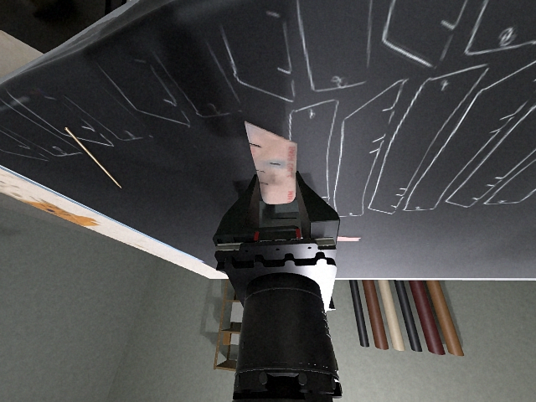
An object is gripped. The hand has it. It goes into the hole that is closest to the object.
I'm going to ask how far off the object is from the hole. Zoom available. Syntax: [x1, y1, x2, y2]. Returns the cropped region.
[190, 60, 390, 260]
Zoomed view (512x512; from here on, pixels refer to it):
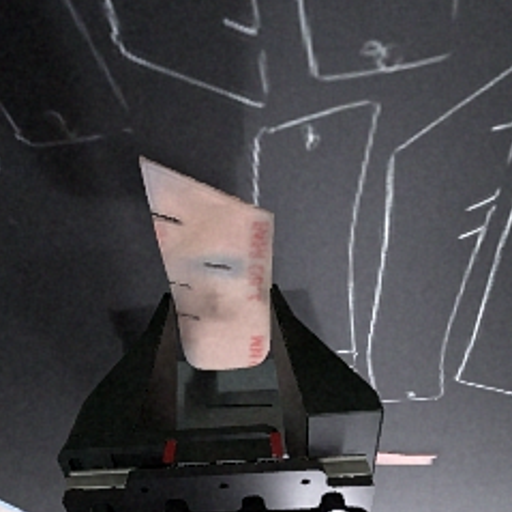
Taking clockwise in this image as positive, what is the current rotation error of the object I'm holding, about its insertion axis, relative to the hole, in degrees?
-3.7°
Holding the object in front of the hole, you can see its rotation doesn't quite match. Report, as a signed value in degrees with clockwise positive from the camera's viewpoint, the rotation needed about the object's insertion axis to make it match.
+3.7 degrees
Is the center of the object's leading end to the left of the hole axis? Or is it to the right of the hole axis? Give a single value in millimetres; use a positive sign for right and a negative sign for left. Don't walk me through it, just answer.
0.3
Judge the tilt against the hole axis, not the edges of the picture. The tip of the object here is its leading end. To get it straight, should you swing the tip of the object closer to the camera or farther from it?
farther
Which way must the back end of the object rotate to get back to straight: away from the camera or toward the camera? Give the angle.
Toward the camera, 4.7°
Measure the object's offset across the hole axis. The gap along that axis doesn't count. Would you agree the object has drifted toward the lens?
Yes
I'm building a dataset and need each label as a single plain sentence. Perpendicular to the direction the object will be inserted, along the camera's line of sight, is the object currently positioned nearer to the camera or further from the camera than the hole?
It is positioned nearer to the camera.
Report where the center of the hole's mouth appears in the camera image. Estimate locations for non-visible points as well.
(238, 405)
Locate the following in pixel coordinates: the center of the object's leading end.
(230, 367)
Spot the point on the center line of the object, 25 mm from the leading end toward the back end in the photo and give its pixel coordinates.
(223, 333)
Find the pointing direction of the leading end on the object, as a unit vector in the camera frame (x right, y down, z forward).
[0.18, 0.63, 0.76]
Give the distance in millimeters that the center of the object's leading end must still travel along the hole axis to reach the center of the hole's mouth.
Unclear at this size: roughly 50 to 79 mm. A closer look would settle it.
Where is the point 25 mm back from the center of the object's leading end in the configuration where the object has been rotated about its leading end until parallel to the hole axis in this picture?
(224, 336)
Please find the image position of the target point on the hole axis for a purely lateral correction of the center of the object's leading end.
(225, 344)
